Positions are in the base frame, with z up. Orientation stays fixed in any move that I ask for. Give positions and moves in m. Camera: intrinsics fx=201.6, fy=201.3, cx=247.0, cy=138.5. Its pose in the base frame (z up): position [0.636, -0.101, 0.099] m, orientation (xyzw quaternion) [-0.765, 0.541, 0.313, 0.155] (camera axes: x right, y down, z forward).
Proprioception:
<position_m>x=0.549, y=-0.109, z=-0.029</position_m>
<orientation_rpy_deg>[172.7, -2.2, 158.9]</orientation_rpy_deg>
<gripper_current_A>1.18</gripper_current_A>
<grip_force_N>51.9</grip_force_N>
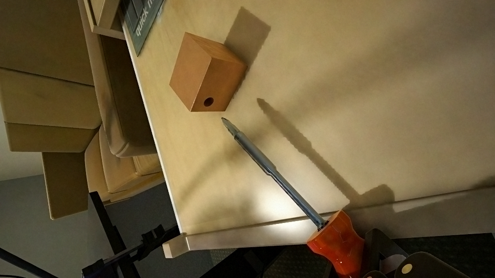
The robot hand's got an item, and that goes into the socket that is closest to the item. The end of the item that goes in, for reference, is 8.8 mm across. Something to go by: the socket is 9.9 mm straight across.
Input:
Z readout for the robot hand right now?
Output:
-0.029
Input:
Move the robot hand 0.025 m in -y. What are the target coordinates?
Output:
x=0.549, y=-0.134, z=-0.029
